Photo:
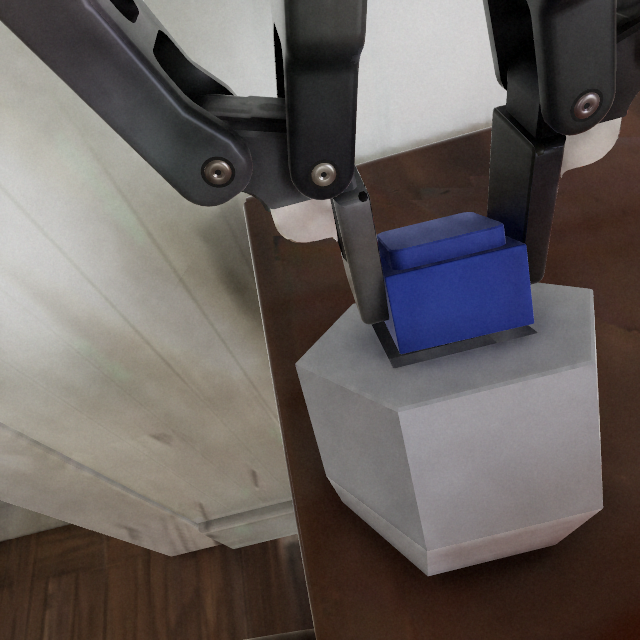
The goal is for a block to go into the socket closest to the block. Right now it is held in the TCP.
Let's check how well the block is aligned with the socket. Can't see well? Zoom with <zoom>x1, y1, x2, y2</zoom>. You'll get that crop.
<zoom>330, 150, 640, 460</zoom>
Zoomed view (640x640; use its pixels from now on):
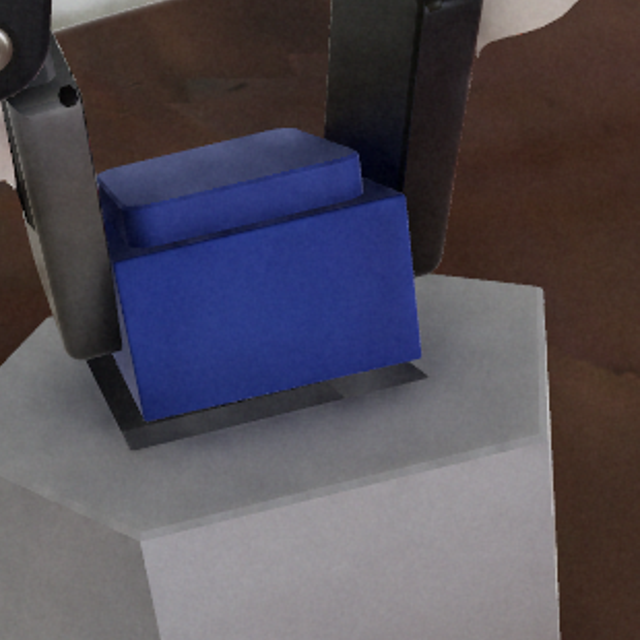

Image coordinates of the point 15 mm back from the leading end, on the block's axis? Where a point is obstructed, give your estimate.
(226, 233)

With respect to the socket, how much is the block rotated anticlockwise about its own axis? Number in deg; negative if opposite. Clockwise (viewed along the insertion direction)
-2

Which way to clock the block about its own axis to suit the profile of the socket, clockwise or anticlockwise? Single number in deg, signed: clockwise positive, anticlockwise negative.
-2

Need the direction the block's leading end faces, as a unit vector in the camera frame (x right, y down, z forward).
[0.23, 0.92, 0.31]

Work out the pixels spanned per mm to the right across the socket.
8.1

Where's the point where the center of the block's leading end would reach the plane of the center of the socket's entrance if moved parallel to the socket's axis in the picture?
(247, 361)

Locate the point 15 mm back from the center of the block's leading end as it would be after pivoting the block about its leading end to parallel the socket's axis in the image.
(226, 234)

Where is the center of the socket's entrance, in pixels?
(233, 361)

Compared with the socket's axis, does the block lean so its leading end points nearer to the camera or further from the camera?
nearer

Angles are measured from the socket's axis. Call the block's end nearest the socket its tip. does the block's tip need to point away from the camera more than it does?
yes

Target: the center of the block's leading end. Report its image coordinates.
(244, 347)

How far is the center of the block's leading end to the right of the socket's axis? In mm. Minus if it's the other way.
2

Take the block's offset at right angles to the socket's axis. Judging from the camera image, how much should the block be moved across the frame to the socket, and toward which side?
2 mm toward the left

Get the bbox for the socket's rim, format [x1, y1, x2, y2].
[80, 291, 430, 451]

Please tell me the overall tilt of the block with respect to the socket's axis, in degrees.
2
